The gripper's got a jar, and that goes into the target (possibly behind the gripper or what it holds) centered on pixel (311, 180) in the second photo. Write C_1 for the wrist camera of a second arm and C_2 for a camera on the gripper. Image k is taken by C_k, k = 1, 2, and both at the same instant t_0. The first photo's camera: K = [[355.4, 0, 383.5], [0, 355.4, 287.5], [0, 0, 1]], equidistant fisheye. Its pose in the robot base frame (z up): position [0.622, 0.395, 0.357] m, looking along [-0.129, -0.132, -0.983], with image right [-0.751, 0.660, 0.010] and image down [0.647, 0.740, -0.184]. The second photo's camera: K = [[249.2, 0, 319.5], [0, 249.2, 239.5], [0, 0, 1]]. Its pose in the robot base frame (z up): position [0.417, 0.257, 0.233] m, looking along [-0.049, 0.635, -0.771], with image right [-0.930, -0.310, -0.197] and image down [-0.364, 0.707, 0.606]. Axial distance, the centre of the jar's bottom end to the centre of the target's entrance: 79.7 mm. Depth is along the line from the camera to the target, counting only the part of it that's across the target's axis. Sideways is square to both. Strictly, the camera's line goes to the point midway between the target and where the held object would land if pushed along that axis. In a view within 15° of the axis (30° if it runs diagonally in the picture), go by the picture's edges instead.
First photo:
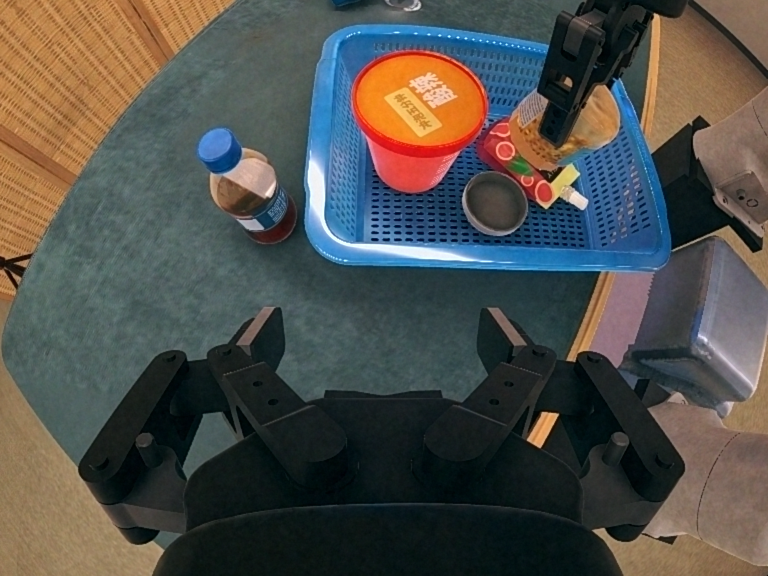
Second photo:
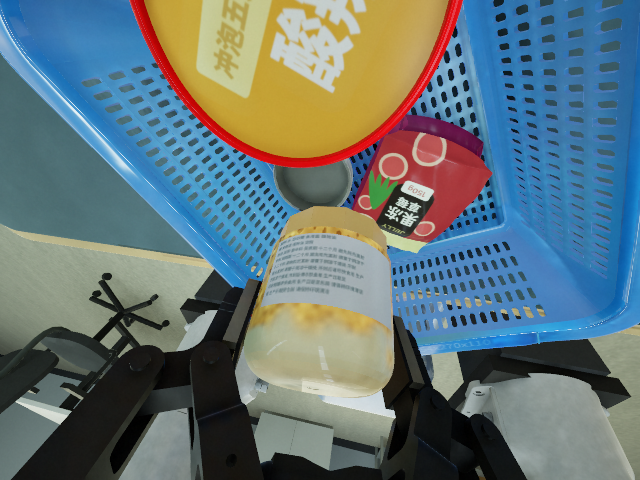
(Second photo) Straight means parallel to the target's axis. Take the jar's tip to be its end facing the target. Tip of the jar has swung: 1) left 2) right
1
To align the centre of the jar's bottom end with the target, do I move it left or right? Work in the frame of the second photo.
Left
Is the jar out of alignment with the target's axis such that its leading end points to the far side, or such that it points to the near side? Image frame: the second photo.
Near side
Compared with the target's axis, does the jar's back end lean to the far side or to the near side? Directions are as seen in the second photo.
Far side
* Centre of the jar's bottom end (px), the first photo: (537, 138)
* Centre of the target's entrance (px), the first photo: (497, 200)
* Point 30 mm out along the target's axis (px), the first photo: (506, 187)
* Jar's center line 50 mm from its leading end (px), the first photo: (574, 112)
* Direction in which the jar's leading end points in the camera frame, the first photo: [-0.25, 0.10, 0.96]
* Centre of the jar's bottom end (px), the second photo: (333, 242)
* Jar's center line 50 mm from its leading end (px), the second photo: (321, 324)
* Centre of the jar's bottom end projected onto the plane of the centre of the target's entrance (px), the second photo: (347, 185)
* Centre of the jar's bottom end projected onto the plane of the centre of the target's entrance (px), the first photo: (509, 179)
